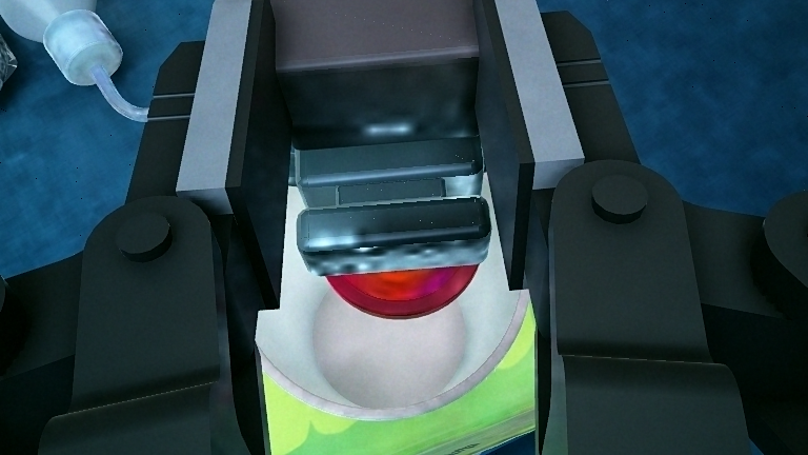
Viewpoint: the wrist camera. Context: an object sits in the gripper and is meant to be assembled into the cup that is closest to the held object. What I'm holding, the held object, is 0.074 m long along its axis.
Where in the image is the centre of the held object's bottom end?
x=400, y=242
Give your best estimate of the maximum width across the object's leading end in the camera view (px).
162 px
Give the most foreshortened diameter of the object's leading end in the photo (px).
150 px
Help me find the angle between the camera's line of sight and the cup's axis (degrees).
17°
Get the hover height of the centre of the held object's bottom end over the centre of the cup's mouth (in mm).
13.5 mm
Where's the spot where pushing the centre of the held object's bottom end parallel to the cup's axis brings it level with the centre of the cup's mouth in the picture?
x=402, y=260
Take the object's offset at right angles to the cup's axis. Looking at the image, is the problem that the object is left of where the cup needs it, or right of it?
It's right of it.
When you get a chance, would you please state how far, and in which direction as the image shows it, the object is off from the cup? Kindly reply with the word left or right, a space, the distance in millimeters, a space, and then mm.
right 5.6 mm
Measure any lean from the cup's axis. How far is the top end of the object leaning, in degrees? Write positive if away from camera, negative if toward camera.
+3°
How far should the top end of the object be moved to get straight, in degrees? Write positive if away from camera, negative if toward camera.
-3°
